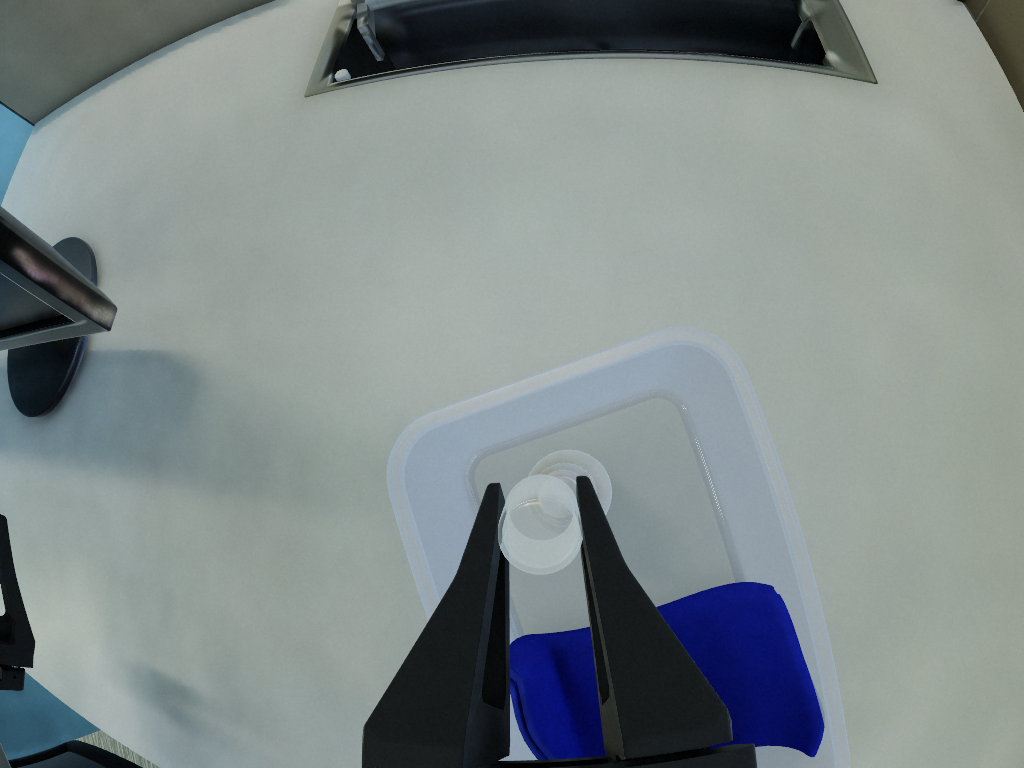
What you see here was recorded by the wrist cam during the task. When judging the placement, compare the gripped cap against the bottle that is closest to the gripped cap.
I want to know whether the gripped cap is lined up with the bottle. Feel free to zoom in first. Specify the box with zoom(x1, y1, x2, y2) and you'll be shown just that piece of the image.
zoom(500, 450, 610, 560)
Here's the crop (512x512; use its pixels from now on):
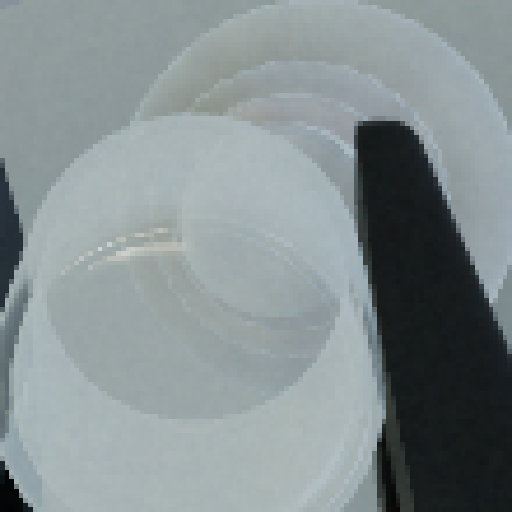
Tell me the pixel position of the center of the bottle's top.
(275, 220)
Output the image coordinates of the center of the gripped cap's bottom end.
(193, 276)
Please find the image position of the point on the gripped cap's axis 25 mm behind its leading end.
(187, 392)
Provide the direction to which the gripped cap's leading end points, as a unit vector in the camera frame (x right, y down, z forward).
[0.07, -0.01, 1.00]
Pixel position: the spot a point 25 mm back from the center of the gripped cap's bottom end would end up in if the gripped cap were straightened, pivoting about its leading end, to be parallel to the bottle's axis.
(140, 304)
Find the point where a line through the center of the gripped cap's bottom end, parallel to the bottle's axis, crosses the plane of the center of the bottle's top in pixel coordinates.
(213, 265)
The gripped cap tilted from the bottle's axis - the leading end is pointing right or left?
Left
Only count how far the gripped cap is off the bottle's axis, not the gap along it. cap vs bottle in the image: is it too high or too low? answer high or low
low
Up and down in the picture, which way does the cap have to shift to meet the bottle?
Up
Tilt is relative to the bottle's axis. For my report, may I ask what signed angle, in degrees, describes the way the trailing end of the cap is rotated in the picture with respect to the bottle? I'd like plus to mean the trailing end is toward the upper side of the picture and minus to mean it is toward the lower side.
-11°
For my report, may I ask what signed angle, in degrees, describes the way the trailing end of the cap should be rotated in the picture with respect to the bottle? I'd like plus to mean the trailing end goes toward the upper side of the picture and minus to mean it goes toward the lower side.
+11°
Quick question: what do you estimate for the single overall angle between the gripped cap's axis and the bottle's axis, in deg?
12 degrees
